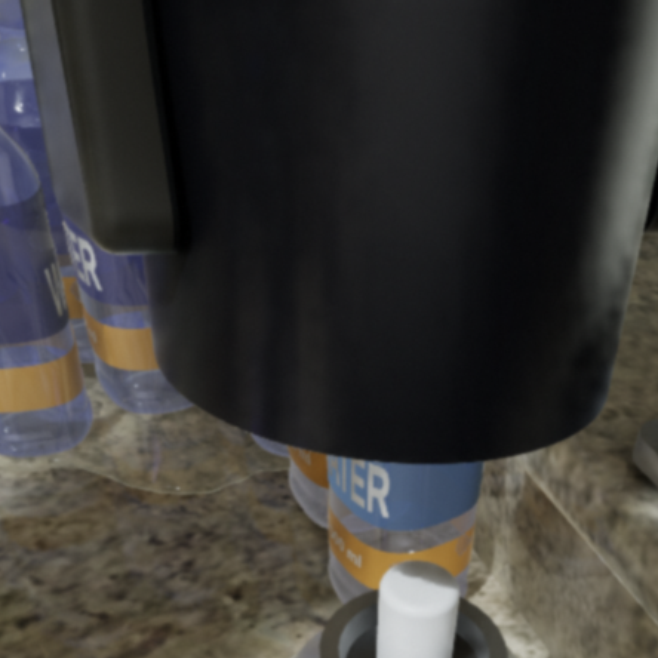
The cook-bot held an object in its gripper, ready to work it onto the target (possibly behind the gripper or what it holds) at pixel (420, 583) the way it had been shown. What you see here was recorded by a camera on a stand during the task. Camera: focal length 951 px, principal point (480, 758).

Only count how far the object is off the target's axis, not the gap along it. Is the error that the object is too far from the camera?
No
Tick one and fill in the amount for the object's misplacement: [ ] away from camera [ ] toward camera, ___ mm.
Toward camera, 3 mm
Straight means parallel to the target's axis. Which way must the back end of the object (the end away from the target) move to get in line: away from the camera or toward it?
Toward it
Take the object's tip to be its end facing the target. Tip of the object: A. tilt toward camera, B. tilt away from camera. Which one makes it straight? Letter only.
B
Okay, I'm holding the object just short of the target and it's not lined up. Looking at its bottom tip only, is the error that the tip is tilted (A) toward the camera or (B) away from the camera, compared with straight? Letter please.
A
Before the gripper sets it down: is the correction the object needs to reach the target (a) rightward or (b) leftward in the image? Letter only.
a
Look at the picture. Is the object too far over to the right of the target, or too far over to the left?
left
